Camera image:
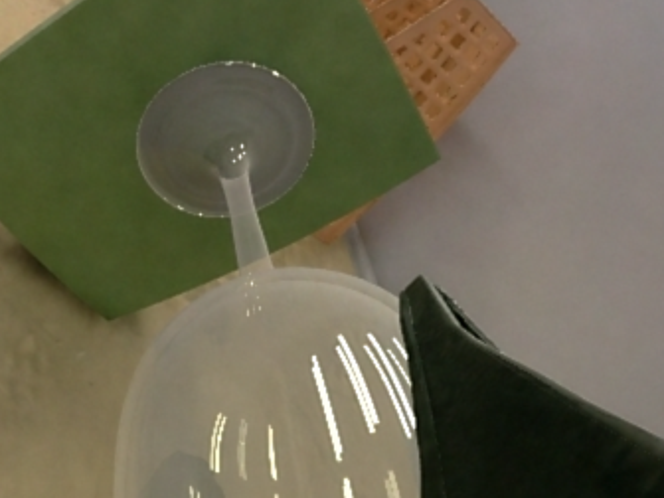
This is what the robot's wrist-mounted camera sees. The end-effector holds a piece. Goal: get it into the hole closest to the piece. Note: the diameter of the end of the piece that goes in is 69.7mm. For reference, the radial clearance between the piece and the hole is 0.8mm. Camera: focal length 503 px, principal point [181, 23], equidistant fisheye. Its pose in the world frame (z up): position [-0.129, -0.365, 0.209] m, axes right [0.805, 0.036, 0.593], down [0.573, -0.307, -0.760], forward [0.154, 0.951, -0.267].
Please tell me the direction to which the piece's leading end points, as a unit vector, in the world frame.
[-0.05, 1.00, -0.06]
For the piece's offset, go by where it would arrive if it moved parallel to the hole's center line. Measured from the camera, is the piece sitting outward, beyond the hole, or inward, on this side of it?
Inward
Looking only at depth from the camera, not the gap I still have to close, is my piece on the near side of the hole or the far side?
It's on the near side.
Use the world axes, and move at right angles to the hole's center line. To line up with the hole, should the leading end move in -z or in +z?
-z
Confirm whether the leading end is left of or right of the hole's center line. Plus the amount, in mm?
1 mm left
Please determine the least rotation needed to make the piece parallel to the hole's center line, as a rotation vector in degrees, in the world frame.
[4, 0, -3]
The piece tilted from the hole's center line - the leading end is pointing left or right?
left
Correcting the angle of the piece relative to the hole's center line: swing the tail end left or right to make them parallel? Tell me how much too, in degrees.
5° left
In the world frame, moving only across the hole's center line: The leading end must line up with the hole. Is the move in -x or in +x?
+x
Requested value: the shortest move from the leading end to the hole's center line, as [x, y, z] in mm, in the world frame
[3.3, 0.0, -2.3]
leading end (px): [226, 144]
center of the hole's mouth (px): [228, 143]
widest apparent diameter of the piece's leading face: 178 px
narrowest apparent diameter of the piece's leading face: 151 px
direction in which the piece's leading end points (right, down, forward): [-0.04, -0.29, 0.96]
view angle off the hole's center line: 32°
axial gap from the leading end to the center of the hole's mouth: 6 mm
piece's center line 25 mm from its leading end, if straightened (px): [229, 181]
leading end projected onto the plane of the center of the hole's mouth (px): [225, 135]
